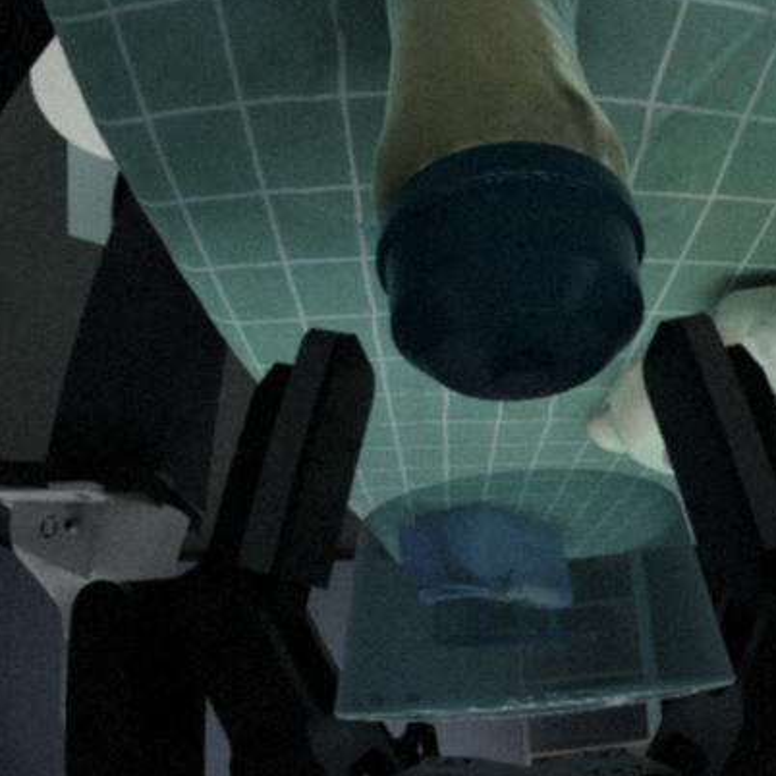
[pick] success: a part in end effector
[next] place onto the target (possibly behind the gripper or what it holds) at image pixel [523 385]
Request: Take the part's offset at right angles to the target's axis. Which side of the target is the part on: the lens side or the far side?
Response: the far side
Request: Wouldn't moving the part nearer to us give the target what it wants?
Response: Yes
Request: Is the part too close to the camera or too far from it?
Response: Too far
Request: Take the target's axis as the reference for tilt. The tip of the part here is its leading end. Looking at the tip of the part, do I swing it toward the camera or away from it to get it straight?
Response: Toward
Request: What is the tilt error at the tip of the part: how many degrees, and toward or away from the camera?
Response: 4° away from the camera
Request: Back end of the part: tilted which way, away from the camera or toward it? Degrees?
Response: Toward the camera, 4°
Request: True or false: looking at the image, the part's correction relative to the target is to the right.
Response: True
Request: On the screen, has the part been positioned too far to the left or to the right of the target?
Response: It has been positioned too far to the left.
